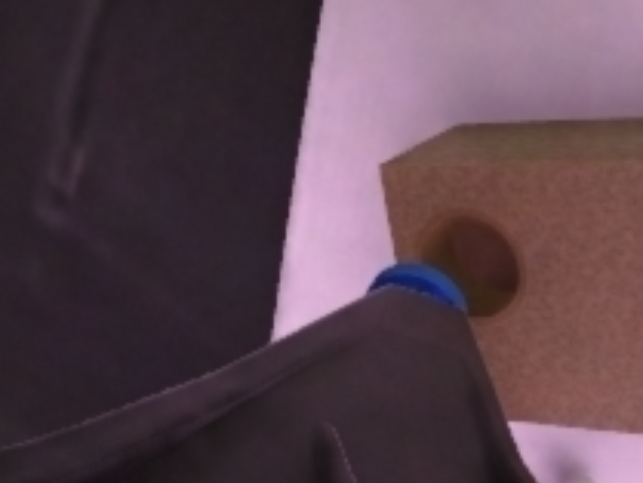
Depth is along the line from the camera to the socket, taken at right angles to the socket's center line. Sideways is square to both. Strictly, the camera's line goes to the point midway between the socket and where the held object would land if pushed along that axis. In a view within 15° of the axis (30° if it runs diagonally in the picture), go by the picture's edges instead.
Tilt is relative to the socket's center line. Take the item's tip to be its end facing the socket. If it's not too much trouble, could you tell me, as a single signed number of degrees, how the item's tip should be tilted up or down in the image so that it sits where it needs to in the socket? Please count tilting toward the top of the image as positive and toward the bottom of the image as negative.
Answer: -12.8°
